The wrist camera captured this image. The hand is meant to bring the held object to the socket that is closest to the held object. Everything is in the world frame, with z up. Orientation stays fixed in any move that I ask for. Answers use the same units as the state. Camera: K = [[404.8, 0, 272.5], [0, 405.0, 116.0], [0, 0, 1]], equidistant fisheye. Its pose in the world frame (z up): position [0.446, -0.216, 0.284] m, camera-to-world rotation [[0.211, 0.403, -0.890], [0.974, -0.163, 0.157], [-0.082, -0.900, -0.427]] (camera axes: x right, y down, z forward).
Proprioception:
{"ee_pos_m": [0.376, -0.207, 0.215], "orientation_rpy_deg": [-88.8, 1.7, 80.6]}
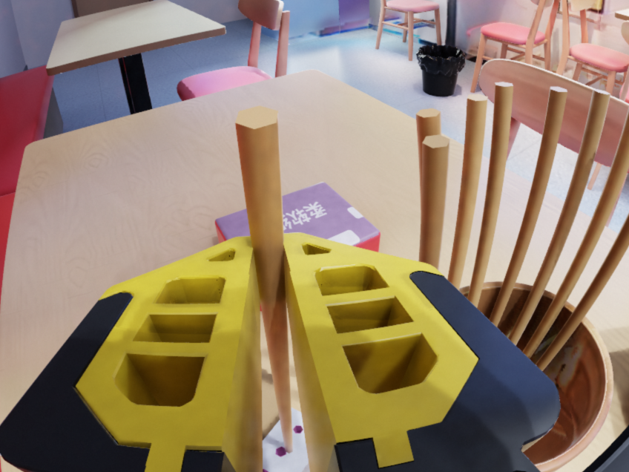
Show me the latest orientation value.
[-88.8, 1.7, 80.6]
